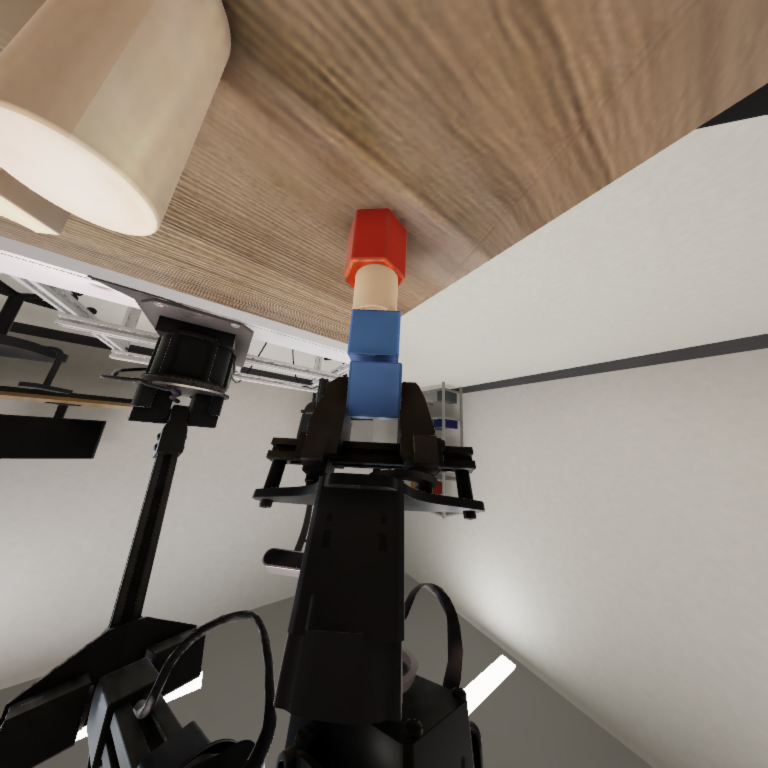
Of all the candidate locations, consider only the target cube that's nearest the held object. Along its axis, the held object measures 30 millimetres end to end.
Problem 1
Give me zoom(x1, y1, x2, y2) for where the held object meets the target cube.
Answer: zoom(320, 320, 440, 440)
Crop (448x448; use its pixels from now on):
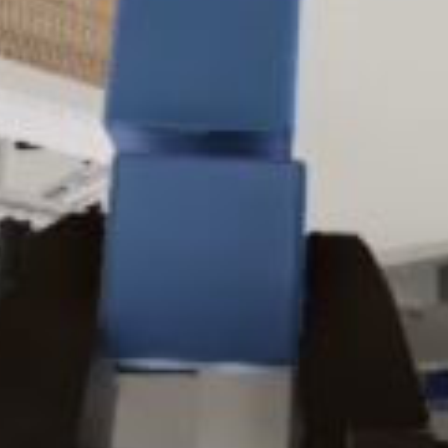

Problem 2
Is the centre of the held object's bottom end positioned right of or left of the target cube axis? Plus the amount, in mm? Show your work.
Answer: Leading end at (212, 180), target cube at (202, 160)
Gap along the axis ≈ 4.2 mm
Pushed straight on, it lands at (213, 156)
Its miss has a component of 10.8 px right
Scale that way ≈ 6.03 px/mm
Offset = 10.8 / 6.03 = 1.8 mm
So: Right, 1.8 mm
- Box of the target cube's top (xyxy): [99, 124, 295, 189]
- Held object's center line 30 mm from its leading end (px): (201, 365)
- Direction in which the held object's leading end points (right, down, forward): [0.05, -0.98, 0.20]
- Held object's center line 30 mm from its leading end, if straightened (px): (198, 364)
